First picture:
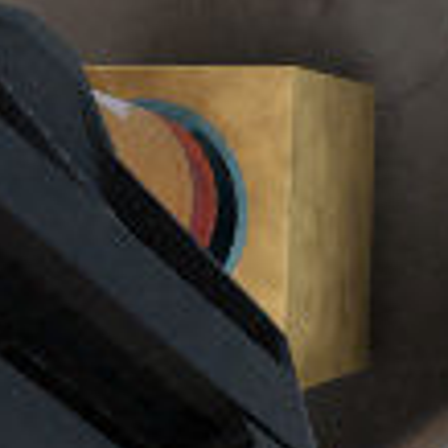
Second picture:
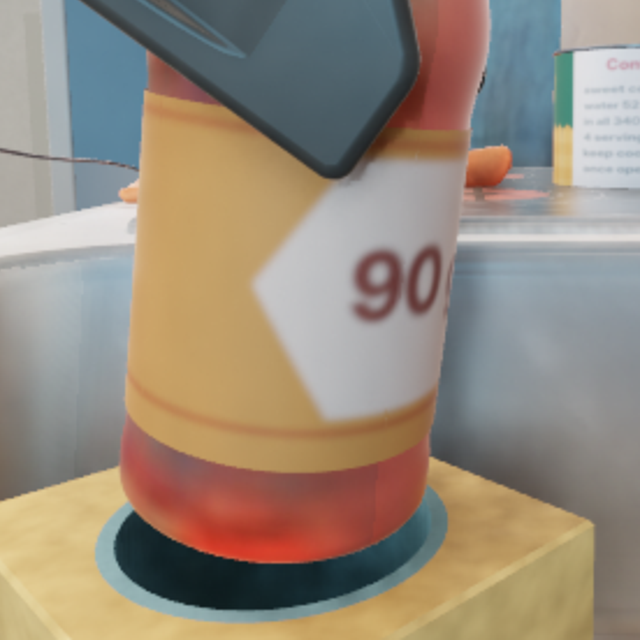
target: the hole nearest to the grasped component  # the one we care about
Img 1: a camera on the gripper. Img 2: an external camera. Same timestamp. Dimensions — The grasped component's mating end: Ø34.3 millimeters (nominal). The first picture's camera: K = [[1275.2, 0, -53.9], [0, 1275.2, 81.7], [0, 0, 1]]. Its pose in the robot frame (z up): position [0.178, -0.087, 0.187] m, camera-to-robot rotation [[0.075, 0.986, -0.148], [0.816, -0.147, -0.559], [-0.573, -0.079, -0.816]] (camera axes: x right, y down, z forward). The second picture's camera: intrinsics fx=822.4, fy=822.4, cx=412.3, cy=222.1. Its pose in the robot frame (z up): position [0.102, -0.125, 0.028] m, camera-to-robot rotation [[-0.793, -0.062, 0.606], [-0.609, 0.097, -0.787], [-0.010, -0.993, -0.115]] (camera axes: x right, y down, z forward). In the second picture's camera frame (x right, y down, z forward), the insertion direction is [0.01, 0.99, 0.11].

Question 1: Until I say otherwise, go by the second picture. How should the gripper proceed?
Tilt the grasped component's back end 7° left and 5° farther from the camera, pivoting on its leading end. Then slide it straight in.
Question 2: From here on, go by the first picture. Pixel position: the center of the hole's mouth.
x=141, y=210
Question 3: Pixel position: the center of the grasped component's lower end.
x=130, y=210
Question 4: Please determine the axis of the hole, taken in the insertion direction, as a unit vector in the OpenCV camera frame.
[0.57, 0.08, 0.82]
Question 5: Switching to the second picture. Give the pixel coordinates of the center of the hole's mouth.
x=277, y=520
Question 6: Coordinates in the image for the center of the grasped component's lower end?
x=275, y=483
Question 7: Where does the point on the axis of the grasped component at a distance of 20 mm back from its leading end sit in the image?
x=292, y=316
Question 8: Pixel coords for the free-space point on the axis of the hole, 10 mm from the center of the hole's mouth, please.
x=274, y=436
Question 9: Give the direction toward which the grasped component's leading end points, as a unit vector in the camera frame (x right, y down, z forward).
[-0.12, 0.98, 0.17]
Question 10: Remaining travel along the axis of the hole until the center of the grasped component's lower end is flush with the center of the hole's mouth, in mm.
4 mm
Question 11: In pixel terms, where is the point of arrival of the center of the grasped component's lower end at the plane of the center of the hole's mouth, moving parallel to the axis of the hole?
x=276, y=521
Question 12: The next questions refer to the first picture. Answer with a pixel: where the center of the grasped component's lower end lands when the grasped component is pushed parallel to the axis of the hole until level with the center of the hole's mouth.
x=142, y=209
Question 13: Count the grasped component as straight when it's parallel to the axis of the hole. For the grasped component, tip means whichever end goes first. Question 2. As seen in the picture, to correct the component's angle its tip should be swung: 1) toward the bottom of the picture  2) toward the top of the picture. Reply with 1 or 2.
2
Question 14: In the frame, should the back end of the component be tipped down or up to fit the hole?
down
